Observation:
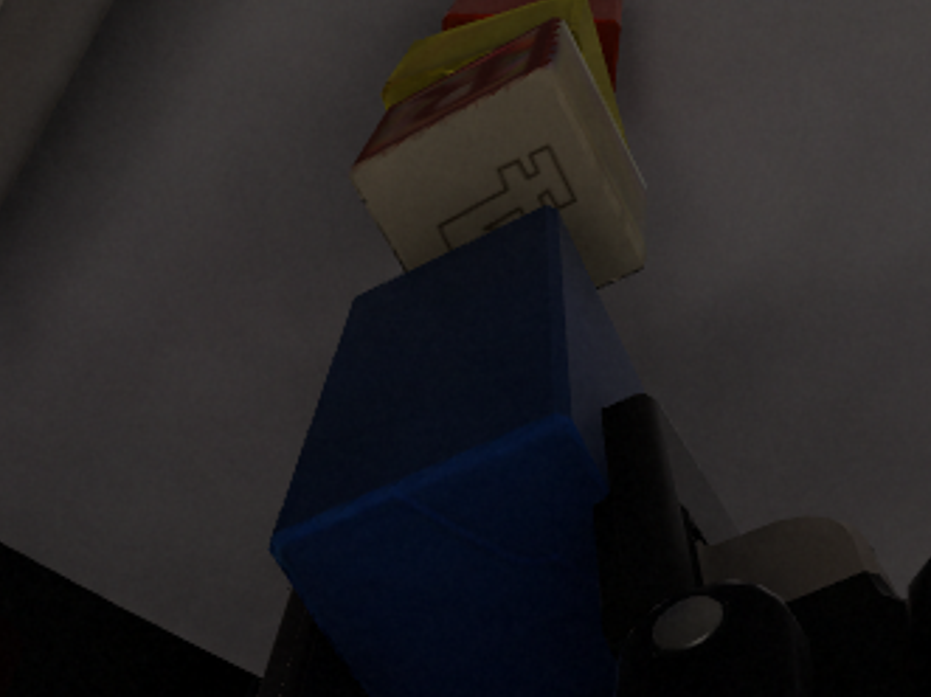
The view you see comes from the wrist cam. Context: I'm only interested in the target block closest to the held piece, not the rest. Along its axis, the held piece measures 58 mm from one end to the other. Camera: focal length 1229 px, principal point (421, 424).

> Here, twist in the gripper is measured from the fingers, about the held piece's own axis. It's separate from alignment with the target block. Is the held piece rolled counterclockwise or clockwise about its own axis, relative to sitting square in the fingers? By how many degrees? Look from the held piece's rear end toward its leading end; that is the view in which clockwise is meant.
Clockwise, 3°
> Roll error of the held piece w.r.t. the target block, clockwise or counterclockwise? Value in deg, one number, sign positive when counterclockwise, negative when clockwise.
-1
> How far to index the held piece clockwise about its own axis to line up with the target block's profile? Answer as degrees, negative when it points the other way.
-1
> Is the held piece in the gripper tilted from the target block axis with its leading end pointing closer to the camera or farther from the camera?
Farther
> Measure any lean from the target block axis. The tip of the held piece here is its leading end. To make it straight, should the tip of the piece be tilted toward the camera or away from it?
The tip should be tilted 4° toward the camera.
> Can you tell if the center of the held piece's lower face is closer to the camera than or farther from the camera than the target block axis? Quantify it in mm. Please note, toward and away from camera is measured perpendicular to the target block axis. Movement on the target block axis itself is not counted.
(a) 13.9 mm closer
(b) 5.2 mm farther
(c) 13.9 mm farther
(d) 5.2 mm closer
c
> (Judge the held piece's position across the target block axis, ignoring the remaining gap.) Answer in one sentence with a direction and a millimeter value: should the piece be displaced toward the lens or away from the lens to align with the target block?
It should be displaced 13.9 mm toward the lens.
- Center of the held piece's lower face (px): (498, 346)
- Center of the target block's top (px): (496, 220)
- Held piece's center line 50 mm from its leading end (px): (487, 560)
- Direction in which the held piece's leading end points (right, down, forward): [0.08, -0.46, 0.89]
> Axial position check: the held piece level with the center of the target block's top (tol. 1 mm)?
No
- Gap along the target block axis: 7.1 mm
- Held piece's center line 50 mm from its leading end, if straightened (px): (444, 583)
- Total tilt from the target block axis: 6°
